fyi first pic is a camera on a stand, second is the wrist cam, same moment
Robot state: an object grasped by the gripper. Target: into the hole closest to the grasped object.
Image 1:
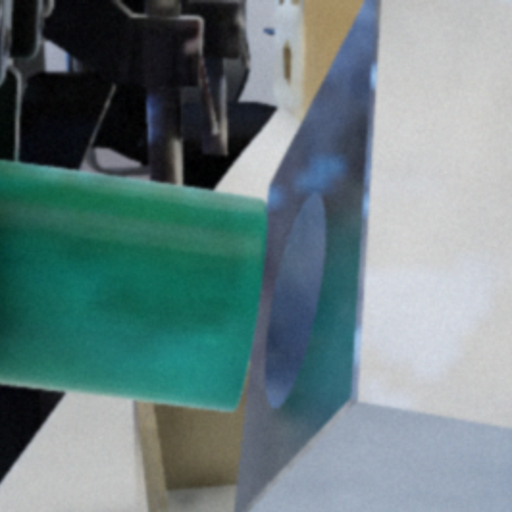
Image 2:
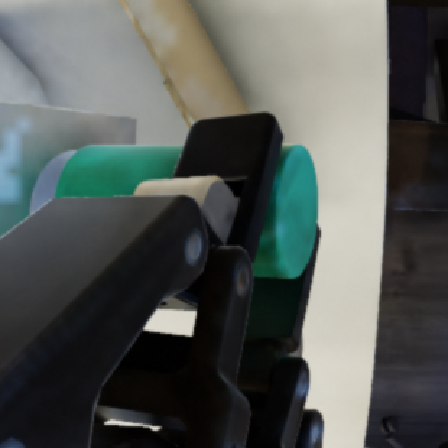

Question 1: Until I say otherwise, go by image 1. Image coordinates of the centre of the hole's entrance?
[293, 299]
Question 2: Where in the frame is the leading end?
[249, 305]
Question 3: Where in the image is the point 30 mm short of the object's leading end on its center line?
[43, 276]
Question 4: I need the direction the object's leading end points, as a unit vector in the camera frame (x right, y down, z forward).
[0.98, 0.14, 0.16]
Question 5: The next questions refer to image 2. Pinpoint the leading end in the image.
[90, 202]
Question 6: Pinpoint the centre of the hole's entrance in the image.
[72, 208]
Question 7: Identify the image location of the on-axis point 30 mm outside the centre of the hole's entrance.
[159, 216]
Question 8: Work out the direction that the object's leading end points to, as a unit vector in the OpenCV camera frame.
[-0.86, 0.03, 0.50]
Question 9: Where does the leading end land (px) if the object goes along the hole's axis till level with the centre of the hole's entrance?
[72, 200]
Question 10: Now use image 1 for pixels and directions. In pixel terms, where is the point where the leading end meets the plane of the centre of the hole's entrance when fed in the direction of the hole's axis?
[292, 313]
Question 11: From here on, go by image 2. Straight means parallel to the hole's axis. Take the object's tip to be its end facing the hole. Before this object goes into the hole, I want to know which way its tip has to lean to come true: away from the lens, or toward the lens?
Away from the lens
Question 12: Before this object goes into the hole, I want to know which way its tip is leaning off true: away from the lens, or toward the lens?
Toward the lens
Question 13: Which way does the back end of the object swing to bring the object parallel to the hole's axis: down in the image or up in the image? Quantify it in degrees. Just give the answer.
down, 1 degree
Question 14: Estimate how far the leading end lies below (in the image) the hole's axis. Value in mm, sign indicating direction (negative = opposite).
-2.2
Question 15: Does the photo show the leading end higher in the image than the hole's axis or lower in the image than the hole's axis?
higher
